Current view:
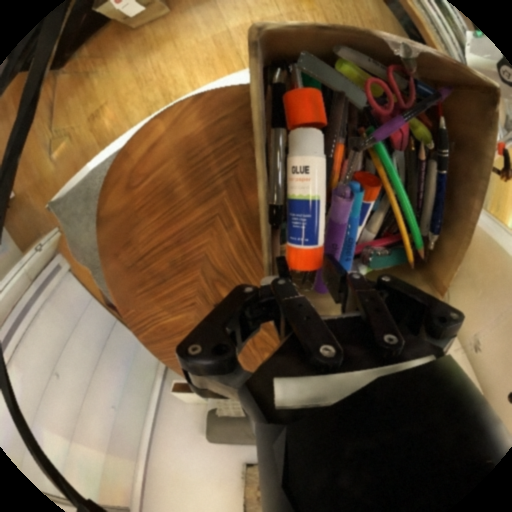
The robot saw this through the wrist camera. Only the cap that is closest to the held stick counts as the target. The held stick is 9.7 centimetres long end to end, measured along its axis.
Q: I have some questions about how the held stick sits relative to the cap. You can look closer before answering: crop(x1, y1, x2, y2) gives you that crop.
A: crop(230, 110, 380, 260)
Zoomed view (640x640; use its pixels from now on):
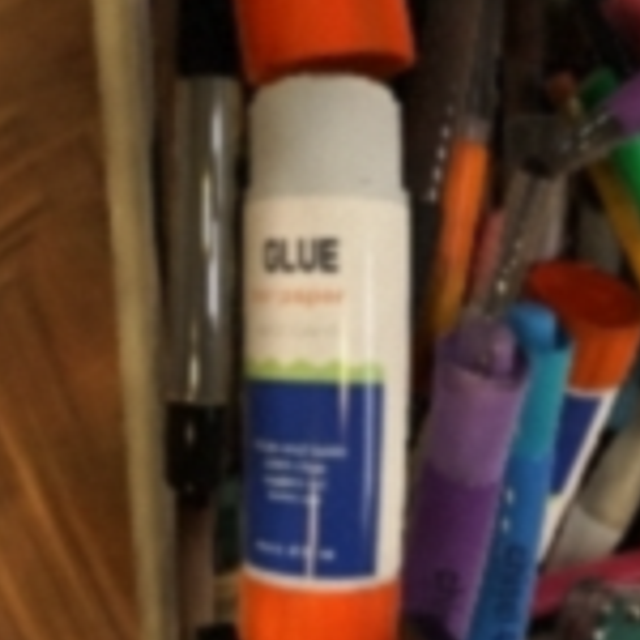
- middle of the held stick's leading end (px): (323, 90)
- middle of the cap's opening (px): (331, 71)
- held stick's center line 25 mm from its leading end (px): (329, 237)
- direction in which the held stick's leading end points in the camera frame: [-0.03, -0.96, -0.27]
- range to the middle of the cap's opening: 16.1 cm
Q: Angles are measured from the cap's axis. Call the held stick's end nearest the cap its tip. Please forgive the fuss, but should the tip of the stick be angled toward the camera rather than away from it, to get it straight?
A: Yes
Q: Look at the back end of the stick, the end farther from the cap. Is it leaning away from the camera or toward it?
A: Toward it
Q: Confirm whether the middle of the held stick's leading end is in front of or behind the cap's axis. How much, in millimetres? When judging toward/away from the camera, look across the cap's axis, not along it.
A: Can't tell exactly from this view: probably between 8.0 mm in front and 7.0 mm behind. I'd look again from closer, or from another side.
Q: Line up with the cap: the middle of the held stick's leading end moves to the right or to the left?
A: right
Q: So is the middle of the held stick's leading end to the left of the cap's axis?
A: yes
